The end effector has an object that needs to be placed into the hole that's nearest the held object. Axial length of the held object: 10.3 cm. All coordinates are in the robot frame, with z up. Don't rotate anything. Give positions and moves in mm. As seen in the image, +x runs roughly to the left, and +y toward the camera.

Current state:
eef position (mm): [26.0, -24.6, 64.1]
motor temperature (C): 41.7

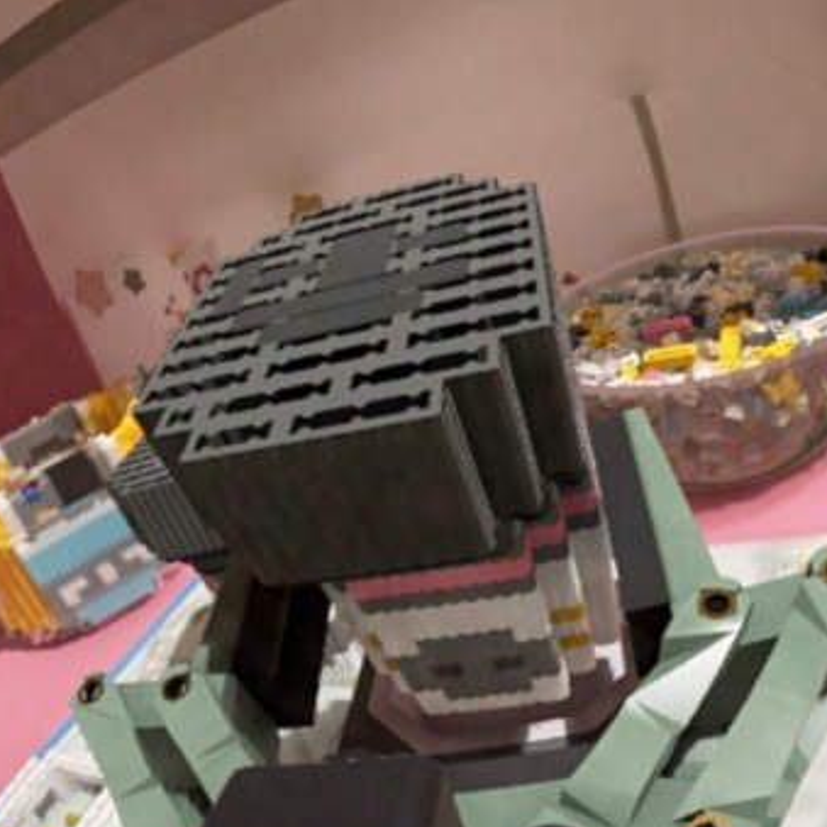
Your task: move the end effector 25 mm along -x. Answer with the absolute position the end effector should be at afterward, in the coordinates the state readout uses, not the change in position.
[1.0, -24.6, 64.1]
